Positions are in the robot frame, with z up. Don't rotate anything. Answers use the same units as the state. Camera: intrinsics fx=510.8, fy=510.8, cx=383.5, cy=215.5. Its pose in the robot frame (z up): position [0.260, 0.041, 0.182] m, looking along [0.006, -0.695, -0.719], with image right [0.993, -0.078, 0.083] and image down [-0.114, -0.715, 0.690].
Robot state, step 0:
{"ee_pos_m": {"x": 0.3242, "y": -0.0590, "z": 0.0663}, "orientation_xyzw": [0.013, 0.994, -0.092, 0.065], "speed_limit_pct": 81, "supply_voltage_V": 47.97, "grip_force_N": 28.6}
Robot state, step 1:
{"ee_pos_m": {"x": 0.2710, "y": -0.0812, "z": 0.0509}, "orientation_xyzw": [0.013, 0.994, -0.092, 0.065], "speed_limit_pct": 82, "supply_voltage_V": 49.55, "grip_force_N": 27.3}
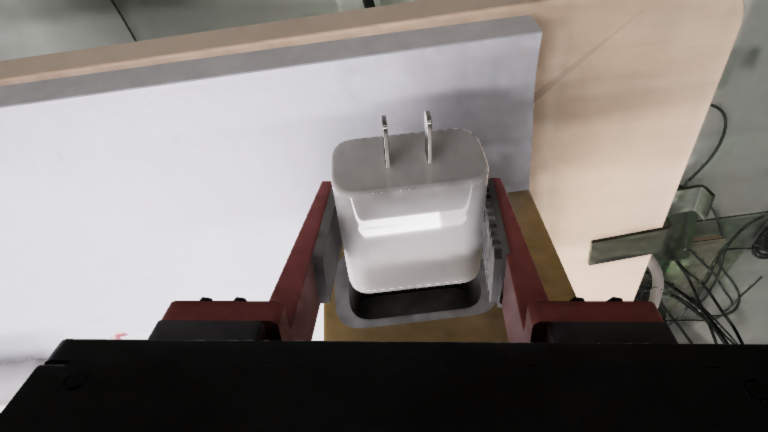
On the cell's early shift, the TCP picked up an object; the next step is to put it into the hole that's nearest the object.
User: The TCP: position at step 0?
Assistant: {"x": 0.3242, "y": -0.0590, "z": 0.0663}
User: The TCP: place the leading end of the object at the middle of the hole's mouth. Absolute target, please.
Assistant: {"x": 0.2711, "y": -0.0967, "z": 0.0474}
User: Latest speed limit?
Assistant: 82%
